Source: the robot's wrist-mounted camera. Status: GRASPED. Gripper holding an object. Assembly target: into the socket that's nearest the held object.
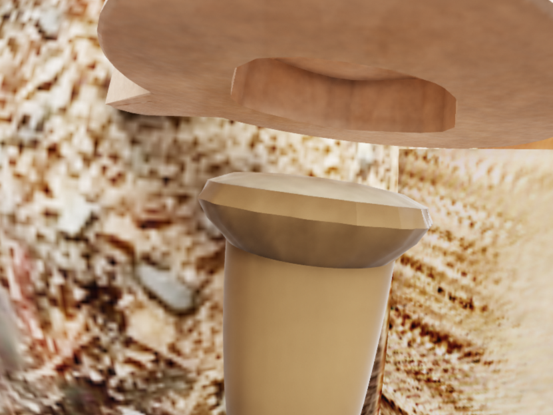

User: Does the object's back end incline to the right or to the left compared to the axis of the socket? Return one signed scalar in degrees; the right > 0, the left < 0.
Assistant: 0
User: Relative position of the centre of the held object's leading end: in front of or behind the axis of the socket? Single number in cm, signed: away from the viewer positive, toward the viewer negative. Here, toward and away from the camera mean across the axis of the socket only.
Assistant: -0.42
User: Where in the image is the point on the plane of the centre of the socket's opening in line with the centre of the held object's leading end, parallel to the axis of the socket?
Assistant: (330, 101)
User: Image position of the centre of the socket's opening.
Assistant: (343, 107)
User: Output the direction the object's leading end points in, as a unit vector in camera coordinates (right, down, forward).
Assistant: [0.13, -0.99, 0.08]
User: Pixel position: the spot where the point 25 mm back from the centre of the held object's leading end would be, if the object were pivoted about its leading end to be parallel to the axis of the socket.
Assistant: (305, 289)
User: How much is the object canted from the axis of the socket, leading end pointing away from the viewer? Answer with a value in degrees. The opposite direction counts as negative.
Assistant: +1
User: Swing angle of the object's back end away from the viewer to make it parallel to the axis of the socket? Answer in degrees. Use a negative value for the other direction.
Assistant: +1
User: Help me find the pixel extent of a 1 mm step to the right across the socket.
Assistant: 4.3
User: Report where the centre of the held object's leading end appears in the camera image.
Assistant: (319, 177)
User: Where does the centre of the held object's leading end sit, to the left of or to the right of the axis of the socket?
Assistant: left
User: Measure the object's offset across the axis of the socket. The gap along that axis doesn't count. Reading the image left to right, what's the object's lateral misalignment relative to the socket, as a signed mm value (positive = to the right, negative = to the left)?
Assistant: -3.2 mm
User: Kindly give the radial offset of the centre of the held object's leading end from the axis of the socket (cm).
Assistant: 0.53
